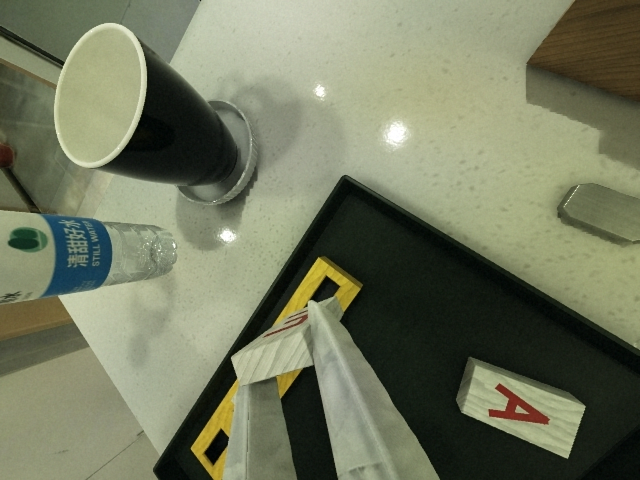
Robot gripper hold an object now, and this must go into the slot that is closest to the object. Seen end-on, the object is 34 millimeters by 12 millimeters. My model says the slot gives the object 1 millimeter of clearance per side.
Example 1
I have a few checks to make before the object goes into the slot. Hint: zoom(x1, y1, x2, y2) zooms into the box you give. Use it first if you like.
zoom(240, 240, 380, 380)
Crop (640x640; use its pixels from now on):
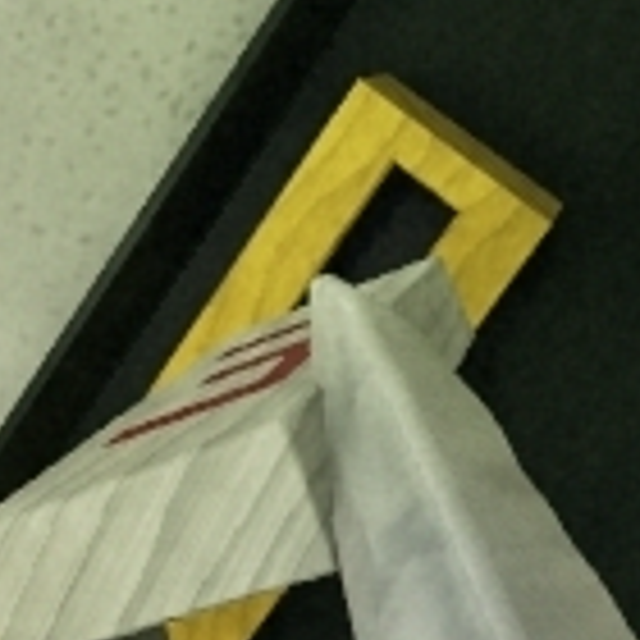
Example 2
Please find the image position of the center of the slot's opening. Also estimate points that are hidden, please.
[367, 270]
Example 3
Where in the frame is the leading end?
[349, 336]
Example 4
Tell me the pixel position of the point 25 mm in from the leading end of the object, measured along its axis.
[279, 406]
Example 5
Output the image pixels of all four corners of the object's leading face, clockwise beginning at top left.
[230, 334], [442, 251], [478, 337], [262, 415]
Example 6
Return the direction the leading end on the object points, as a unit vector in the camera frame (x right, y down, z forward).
[0.30, 0.02, 0.95]
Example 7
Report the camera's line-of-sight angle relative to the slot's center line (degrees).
23
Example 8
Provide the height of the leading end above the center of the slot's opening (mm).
31
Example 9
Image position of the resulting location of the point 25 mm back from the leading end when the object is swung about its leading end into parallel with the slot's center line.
[278, 407]
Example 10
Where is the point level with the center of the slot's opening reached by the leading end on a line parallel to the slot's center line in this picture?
[408, 277]
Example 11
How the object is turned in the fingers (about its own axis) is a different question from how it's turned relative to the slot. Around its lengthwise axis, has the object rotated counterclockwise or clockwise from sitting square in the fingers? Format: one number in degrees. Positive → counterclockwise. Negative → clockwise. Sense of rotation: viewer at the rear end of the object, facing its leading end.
-14
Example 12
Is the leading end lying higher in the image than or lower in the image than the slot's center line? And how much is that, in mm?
1 mm lower
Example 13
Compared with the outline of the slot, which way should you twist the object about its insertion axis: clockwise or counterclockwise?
Twist it counterclockwise.
